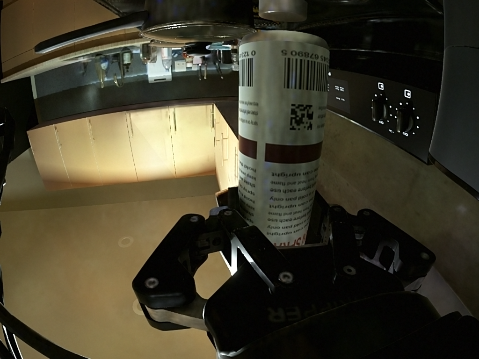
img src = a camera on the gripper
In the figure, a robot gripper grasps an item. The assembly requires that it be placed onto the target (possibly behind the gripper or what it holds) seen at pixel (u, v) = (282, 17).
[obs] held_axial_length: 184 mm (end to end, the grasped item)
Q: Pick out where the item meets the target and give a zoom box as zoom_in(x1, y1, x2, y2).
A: zoom_in(170, 0, 420, 250)
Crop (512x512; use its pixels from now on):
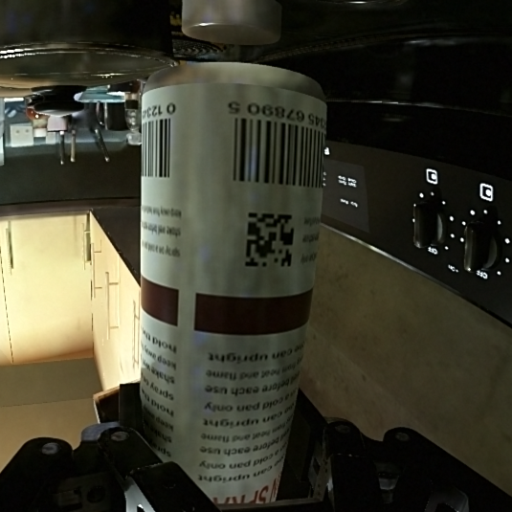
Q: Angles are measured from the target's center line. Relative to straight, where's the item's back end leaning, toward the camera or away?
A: It's leaning toward the camera.
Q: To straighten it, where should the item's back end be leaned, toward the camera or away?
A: It should be leaned away from the camera.
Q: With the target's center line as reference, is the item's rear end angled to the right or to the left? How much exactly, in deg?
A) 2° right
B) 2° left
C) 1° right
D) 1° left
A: A
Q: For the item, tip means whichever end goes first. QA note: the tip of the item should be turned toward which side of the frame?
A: Right
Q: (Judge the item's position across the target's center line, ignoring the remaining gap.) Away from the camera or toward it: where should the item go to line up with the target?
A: Toward it
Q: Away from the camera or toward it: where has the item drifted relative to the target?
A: Away from it
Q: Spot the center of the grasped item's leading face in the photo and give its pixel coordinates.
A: (234,81)
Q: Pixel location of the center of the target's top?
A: (231,36)
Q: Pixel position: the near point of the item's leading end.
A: (235,61)
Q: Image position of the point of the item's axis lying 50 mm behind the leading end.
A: (229,245)
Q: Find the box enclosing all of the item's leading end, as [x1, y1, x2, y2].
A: [147, 60, 322, 96]
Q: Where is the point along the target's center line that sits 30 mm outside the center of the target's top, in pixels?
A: (226,141)
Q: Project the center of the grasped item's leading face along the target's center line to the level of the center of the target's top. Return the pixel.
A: (236,44)
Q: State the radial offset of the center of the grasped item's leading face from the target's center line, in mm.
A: 11.6 mm
